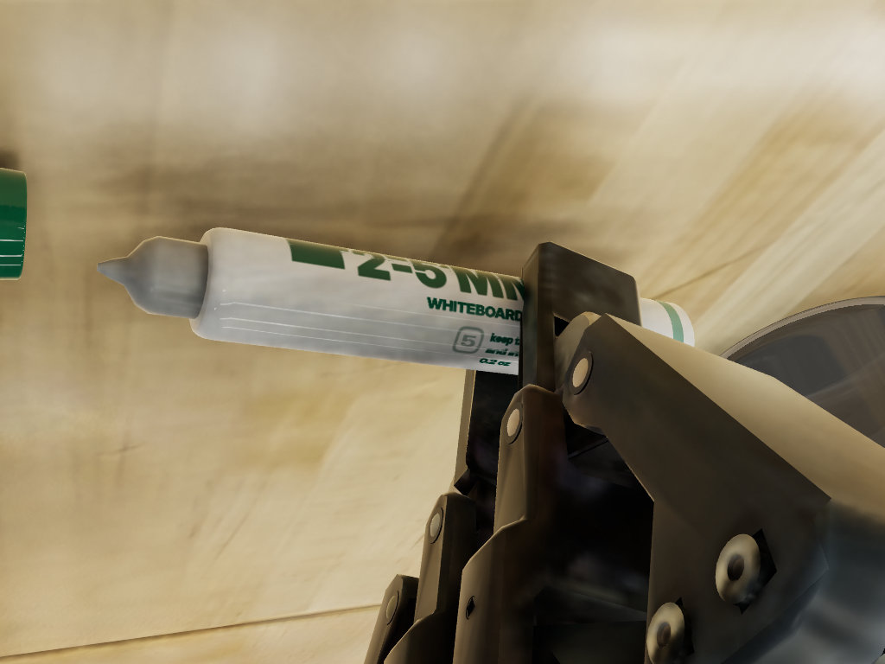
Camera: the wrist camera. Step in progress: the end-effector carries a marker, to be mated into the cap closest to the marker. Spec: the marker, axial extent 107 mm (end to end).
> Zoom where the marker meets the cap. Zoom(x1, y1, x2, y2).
zoom(0, 40, 450, 490)
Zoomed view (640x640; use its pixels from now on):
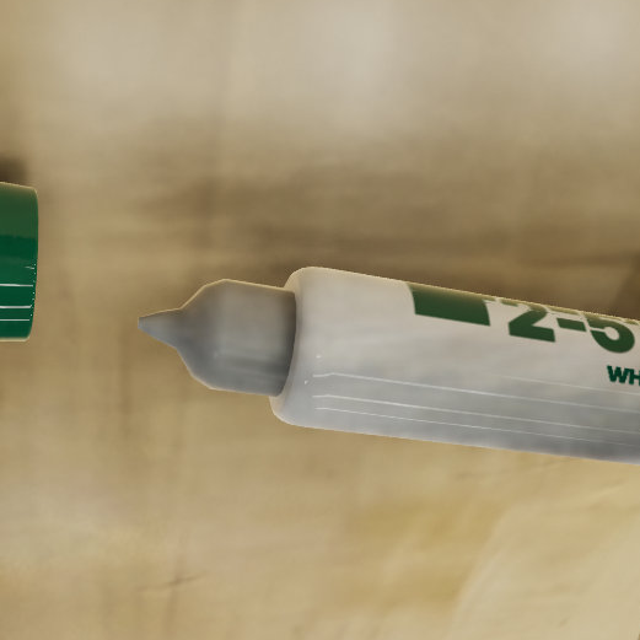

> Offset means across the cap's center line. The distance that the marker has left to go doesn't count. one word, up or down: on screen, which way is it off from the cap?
down

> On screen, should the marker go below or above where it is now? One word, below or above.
above

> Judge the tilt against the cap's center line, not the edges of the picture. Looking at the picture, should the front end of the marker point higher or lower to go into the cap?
lower

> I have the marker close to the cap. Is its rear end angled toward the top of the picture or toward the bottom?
Bottom

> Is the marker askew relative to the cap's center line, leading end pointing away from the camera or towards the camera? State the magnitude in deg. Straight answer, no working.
3° away

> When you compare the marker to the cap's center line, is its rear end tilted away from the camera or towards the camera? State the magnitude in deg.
3° towards

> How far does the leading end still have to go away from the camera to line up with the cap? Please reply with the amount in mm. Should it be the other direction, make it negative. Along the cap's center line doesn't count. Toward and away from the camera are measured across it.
-2
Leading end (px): [138, 322]
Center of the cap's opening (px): [32, 264]
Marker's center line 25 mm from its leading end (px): [373, 355]
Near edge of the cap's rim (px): [37, 264]
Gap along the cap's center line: 10 mm
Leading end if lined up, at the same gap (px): [142, 274]
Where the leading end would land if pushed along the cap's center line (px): [28, 315]
